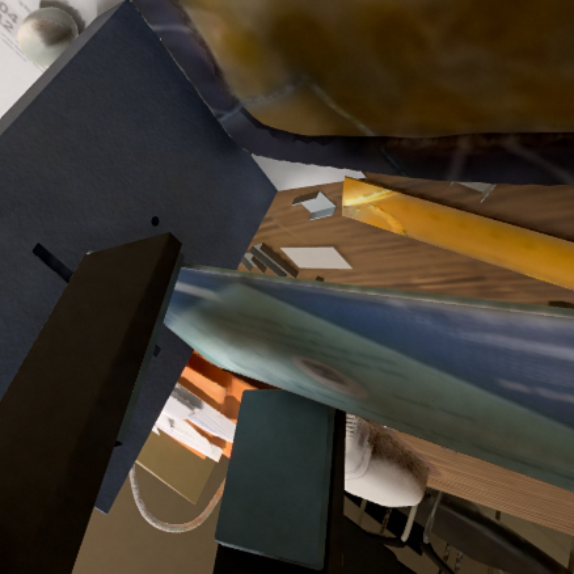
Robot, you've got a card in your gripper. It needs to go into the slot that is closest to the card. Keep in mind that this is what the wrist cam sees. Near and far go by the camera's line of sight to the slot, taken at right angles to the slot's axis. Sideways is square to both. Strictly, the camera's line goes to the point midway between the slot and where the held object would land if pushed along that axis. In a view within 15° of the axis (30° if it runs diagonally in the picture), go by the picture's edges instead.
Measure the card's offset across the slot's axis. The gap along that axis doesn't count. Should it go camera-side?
Yes.

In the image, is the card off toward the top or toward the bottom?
Top

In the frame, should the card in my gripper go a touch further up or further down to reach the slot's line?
down

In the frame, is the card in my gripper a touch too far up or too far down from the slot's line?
up
